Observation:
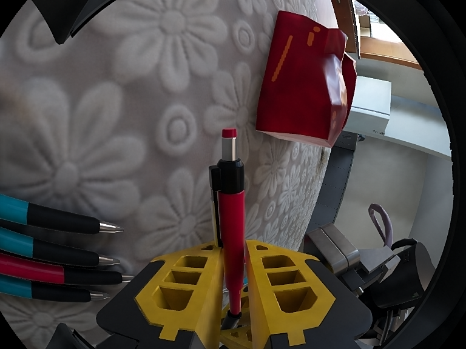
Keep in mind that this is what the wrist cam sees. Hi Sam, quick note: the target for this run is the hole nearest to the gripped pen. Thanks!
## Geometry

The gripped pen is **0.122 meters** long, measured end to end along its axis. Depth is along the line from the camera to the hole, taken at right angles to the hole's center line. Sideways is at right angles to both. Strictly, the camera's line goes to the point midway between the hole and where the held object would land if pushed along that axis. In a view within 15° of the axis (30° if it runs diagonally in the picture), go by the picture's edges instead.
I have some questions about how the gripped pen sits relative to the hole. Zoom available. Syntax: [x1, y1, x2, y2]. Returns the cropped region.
[190, 249, 290, 349]
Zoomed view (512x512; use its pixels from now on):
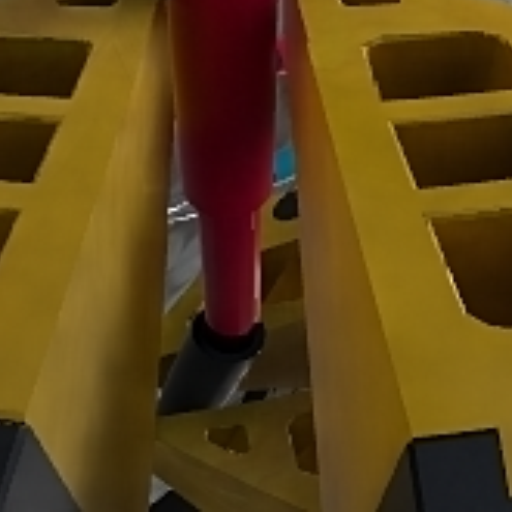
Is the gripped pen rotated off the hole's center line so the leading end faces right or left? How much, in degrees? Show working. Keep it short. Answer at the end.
Leading end at [232, 314]
50 mm back along its center line: [224, 104]
If it were straight, that would be at [332, 107]
The difference has a component of 98.8 px left
At about 9.41 px/mm, that's 98.8 / 9.41 = 10.5 mm
Its back end leans asin(10.5 / 50) = 12° that way, so its leading end points right
Final answer: 12° right
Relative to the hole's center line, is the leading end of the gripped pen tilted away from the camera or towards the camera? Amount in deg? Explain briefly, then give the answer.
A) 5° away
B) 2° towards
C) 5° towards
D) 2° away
Leading end at [232, 314]
50 mm back along its center line: [224, 104]
If it were straight, that would be at [332, 107]
The difference has a component of 31.3 px towards the camera
At about 6.87 px/mm, that's 31.3 / 6.87 = 4.6 mm
Its back end leans asin(4.6 / 50) = 5° that way, so its leading end points away from the camera
Final answer: A
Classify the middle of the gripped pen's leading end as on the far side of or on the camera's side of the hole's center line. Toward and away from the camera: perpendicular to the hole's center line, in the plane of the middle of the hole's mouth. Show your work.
Leading end at [232, 314], hole at [228, 331]
Gap along the axis ≈ 1.9 mm
Pushed straight in, it lands at [229, 319]
Its miss has a component of 11.6 px away from the camera
Scale that way ≈ 5.78 px/mm
Offset = 11.6 / 5.78 = 2.0 mm
Final answer: far side
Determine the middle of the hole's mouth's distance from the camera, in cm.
14.7 cm
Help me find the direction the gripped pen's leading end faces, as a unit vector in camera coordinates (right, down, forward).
[0.03, 0.93, 0.36]
